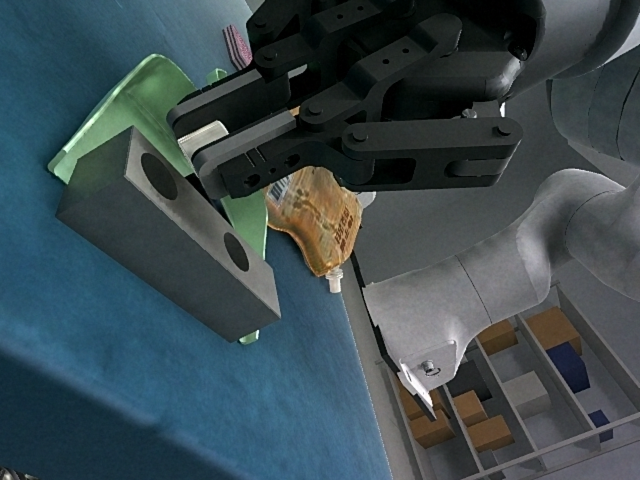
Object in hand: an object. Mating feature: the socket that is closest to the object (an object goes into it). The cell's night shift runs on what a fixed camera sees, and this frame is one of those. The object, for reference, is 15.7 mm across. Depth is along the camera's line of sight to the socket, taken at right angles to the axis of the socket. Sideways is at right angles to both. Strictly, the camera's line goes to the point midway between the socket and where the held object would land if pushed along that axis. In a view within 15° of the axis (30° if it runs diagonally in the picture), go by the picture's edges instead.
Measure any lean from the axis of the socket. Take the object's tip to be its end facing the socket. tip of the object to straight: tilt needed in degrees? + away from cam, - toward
+23°
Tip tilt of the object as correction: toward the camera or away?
As correction, the tip should be tilted 23° away from the camera.
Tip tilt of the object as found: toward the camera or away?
As found, the tip is tilted 23° toward the camera.
